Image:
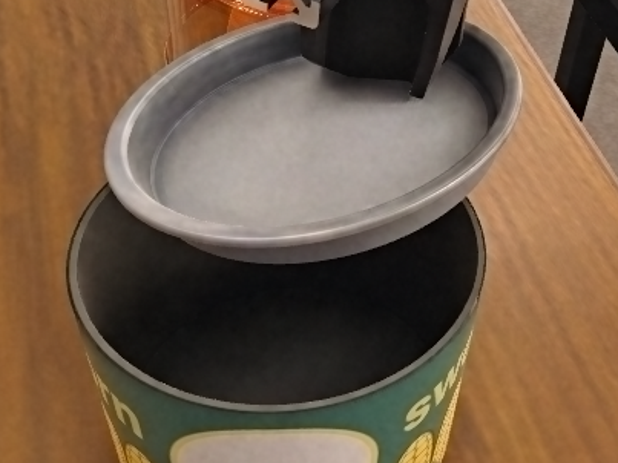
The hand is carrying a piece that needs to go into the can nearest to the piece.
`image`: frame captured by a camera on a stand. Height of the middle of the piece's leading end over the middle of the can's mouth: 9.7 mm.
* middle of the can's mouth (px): [291, 243]
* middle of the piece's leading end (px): [331, 142]
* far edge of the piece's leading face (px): [333, 55]
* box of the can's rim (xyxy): [78, 123, 477, 405]
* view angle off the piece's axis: 55.8°
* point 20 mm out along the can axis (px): [289, 153]
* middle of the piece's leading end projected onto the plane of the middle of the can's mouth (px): [330, 183]
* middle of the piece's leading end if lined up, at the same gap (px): [290, 202]

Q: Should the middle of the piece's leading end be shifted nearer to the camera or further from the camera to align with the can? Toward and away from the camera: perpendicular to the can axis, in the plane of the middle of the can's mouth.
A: nearer

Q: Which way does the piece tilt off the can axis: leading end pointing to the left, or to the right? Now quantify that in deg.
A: right, 14.1°

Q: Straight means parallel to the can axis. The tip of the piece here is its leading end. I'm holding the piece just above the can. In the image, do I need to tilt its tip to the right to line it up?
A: No

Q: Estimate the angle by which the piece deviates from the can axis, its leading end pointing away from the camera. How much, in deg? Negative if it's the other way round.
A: -6.4

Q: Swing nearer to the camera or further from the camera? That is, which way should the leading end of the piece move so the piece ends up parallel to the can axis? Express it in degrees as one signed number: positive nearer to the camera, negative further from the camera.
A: -6.4

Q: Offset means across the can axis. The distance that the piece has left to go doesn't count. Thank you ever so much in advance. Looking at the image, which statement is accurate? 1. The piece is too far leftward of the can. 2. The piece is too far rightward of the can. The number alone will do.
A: 2

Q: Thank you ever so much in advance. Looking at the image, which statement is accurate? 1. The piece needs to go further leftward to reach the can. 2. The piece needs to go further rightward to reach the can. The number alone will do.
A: 1
